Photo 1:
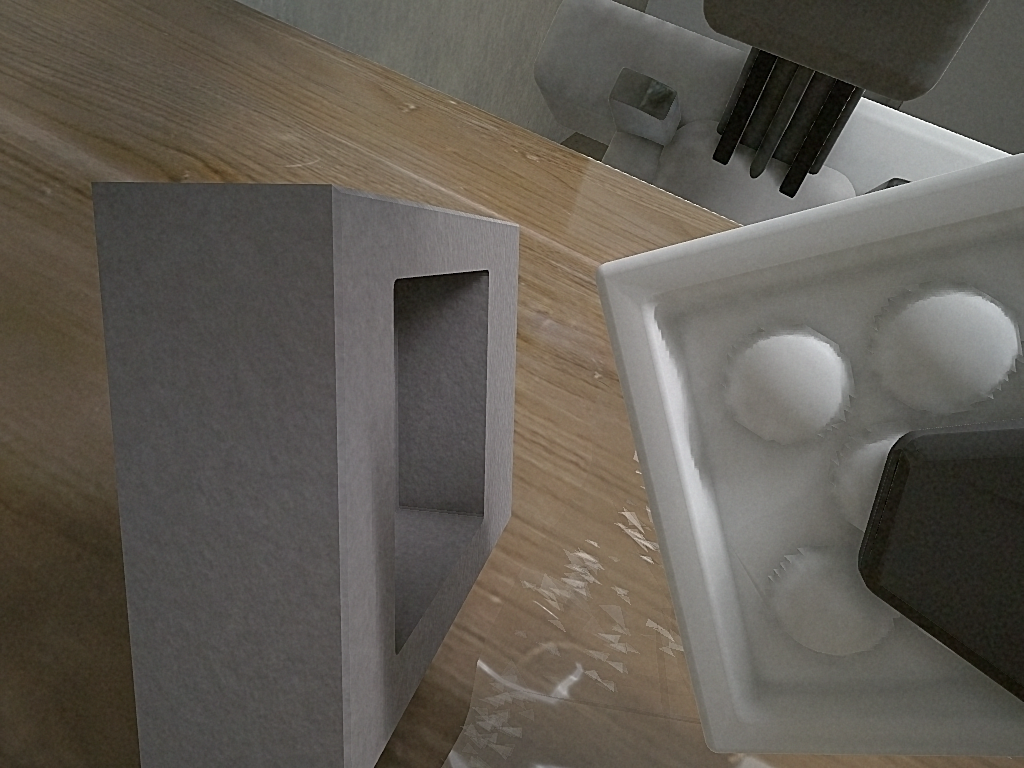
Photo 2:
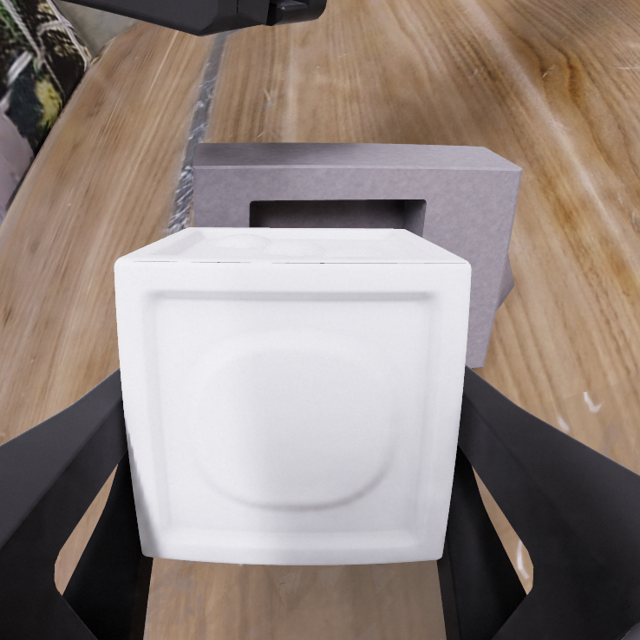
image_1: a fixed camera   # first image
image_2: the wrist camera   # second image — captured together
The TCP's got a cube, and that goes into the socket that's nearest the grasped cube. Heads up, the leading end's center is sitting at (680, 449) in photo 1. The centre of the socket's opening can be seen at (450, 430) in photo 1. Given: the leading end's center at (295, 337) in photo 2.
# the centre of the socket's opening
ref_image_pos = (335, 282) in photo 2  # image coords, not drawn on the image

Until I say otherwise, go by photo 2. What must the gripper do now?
Tilt the cube's tail end 3° right and 18° farther from the camera, pivoting on its leading end. Move the cube 15.3 mm right and 10.6 mm farther from the camera. Then push it straight in.
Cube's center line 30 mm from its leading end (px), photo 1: (928, 411)
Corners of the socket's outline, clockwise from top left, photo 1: (393, 279), (489, 269), (483, 520), (395, 658)
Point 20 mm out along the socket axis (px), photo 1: (564, 439)
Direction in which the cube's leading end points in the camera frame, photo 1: [-0.91, 0.19, 0.38]
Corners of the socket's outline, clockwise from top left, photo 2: (249, 200), (426, 199), (406, 348), (249, 358)
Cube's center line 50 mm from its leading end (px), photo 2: (291, 425)
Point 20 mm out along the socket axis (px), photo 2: (349, 314)
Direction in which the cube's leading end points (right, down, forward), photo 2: [0.00, -0.10, 0.99]
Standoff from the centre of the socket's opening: 38.0 mm
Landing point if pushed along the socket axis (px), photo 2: (278, 269)
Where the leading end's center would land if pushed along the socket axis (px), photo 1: (416, 428)
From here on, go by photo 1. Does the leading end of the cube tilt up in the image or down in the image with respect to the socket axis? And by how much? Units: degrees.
Down, 13°
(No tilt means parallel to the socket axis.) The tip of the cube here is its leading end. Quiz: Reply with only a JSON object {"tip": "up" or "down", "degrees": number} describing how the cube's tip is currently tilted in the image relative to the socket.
{"tip": "down", "degrees": 13}
